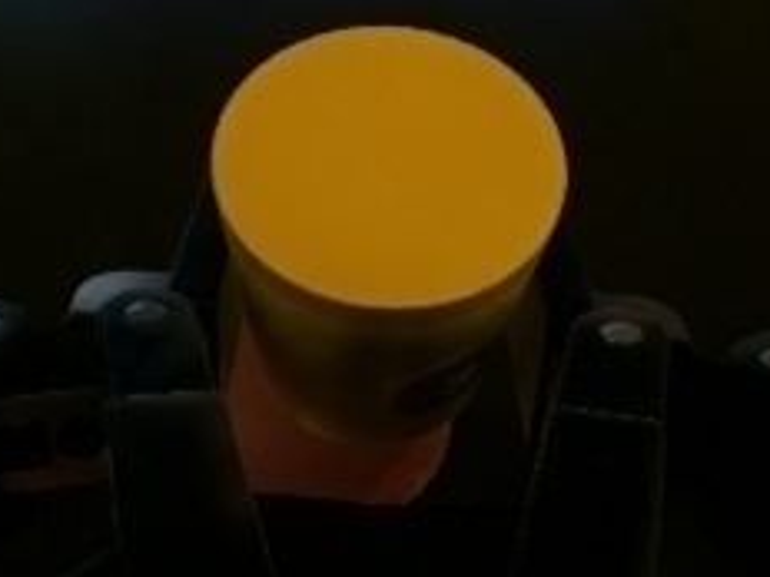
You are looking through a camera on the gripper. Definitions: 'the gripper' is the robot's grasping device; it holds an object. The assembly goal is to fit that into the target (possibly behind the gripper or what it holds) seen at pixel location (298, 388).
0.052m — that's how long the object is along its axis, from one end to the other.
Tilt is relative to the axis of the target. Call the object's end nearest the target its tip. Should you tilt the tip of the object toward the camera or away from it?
toward
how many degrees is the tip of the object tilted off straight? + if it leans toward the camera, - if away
-14.4°
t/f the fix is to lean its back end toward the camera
false
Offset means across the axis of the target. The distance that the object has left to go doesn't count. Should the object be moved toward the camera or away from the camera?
away from the camera
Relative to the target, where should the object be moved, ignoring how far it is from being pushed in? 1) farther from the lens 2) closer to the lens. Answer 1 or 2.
1
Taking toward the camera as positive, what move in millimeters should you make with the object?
-1.5 mm
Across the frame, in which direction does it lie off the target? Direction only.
right
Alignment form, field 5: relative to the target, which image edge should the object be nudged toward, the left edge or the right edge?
Left edge
